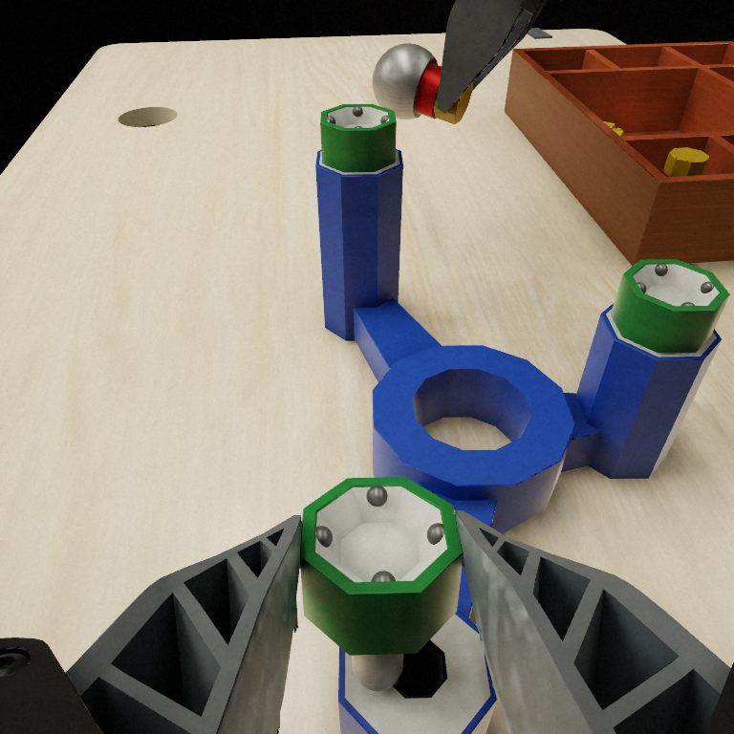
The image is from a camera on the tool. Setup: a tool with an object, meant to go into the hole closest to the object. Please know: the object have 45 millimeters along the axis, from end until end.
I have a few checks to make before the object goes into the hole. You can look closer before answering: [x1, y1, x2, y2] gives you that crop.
[230, 474, 490, 734]
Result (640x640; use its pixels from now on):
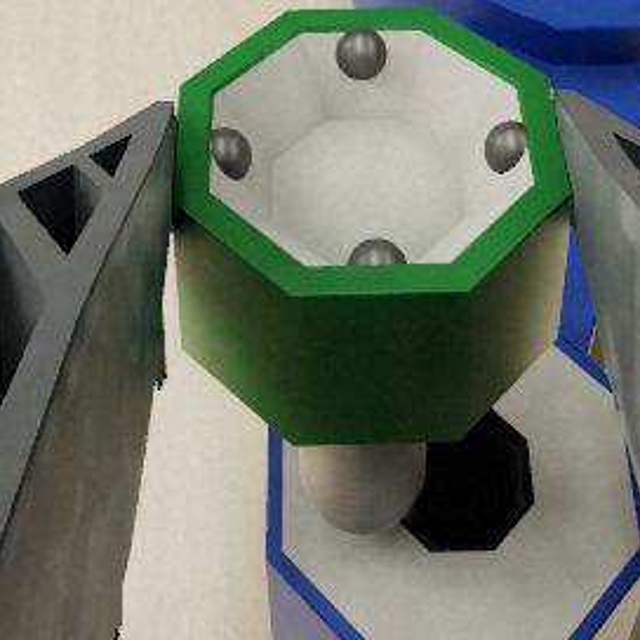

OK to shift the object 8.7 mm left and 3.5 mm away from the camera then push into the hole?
No. That move goes the wrong way. Swing the object's rear end 10.2° toward the camera, pivoting on its bottom. Shift the object 8.7 mm right and 3.5 mm away from the camera. Then slide it straight in.

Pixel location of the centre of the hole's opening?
(455, 472)

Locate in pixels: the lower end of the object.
(362, 486)

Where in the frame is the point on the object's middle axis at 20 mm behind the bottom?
(364, 345)

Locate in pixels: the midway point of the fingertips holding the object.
(367, 191)

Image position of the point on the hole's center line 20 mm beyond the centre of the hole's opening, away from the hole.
(467, 371)

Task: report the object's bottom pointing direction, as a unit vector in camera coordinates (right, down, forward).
[0.00, 0.86, 0.51]

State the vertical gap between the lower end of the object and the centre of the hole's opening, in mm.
3.0 mm

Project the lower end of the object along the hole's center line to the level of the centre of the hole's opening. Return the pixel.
(361, 500)

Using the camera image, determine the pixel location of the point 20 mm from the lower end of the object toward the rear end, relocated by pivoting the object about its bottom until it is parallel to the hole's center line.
(364, 384)

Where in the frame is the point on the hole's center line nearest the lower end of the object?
(457, 458)
